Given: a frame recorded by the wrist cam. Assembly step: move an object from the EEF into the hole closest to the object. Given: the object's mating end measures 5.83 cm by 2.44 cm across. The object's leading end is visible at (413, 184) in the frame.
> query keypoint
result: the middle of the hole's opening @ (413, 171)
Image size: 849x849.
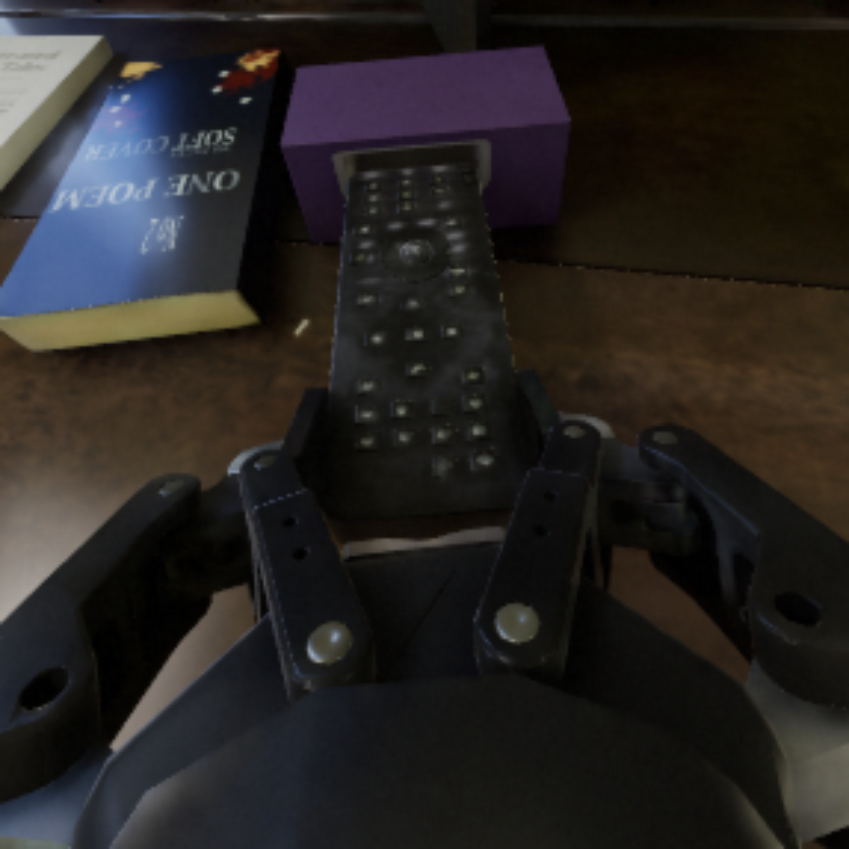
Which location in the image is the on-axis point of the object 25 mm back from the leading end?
(415, 224)
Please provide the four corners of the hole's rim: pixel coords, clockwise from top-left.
(341, 154), (480, 142), (481, 186), (351, 197)
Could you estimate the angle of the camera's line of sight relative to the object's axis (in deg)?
43
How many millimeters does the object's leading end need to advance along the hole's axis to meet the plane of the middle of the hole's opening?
6.0 mm
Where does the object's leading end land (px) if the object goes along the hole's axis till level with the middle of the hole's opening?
(413, 175)
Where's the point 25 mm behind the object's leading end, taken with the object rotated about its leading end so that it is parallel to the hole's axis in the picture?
(415, 227)
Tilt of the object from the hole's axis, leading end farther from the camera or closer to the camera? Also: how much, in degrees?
4 degrees farther
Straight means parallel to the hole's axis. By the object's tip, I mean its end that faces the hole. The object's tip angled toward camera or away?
away
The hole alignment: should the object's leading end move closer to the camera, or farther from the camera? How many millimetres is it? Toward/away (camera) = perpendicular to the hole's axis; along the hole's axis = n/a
2.5 mm closer
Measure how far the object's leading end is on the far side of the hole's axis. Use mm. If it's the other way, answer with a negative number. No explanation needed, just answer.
2.5
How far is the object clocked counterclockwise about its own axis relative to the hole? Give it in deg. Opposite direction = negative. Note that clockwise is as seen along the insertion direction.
-1
